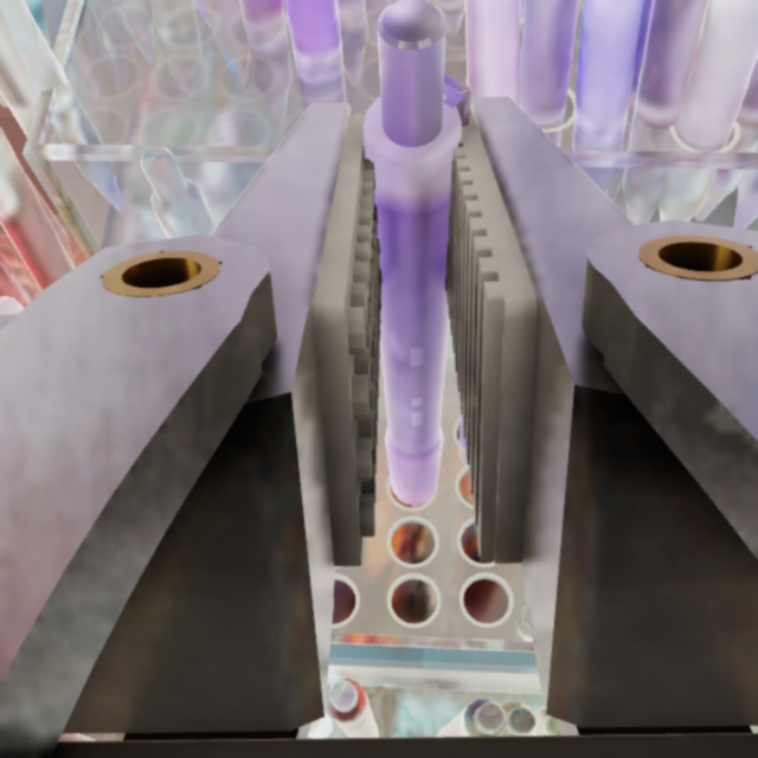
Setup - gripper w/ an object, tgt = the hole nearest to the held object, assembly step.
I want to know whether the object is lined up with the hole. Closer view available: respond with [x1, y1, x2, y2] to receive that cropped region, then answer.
[360, 440, 500, 580]
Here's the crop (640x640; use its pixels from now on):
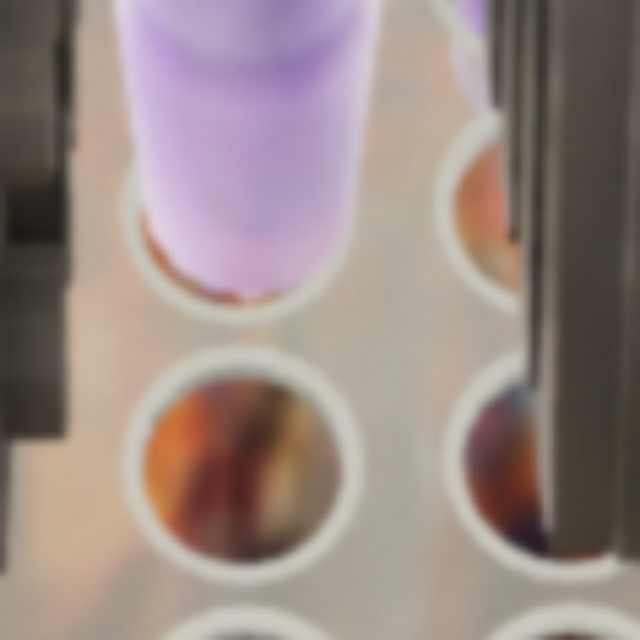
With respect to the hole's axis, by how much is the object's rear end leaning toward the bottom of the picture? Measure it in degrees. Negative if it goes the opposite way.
0
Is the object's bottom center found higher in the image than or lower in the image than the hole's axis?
higher
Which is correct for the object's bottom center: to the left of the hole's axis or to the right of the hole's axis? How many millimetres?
right, 0.5 mm
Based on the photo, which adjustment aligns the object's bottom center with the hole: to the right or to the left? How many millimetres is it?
left, 0.5 mm
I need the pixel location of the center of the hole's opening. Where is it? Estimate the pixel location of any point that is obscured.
[242, 462]
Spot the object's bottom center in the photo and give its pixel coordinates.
[249, 286]
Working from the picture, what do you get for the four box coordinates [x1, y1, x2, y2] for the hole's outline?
[140, 363, 343, 563]
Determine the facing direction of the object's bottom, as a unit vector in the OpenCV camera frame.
[0.04, 0.42, 0.91]
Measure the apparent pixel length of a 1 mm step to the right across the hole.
17.6
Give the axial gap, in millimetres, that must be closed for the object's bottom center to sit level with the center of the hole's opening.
Unclear when looking along the axis: probably 11 to 35 mm. A side view would settle it.
